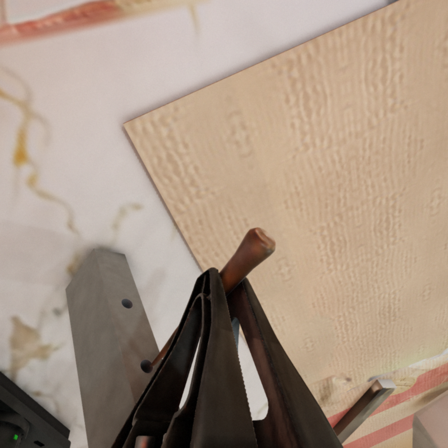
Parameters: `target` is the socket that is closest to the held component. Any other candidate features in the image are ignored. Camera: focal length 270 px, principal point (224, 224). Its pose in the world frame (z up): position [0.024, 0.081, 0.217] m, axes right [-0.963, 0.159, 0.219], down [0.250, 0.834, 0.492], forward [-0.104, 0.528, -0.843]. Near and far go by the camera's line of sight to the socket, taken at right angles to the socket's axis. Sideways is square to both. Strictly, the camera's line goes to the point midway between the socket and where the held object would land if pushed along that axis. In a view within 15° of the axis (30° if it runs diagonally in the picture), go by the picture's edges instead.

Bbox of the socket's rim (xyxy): [140, 359, 153, 373]
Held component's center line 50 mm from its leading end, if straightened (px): (202, 312)
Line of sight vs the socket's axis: 44 deg
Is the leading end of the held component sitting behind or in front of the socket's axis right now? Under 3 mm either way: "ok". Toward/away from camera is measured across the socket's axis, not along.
ok
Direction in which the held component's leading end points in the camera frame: [-0.56, 0.72, 0.41]
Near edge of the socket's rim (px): (142, 370)
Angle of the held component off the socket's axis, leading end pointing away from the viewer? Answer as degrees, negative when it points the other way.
+9
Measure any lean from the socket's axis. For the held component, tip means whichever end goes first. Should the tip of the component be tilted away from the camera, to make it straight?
No
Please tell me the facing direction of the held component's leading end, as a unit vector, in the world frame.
[0.67, 0.73, -0.11]
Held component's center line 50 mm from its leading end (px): (194, 317)
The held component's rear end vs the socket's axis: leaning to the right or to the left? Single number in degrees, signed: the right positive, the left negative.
-1
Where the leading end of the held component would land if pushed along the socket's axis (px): (149, 369)
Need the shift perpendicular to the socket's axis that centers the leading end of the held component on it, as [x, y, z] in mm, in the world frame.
[1.1, -1.2, -1.5]
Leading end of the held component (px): (152, 365)
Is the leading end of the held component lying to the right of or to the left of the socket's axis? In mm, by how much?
Right, 2 mm
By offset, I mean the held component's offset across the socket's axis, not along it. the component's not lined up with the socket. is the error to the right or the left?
to the right
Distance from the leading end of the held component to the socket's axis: 2 mm
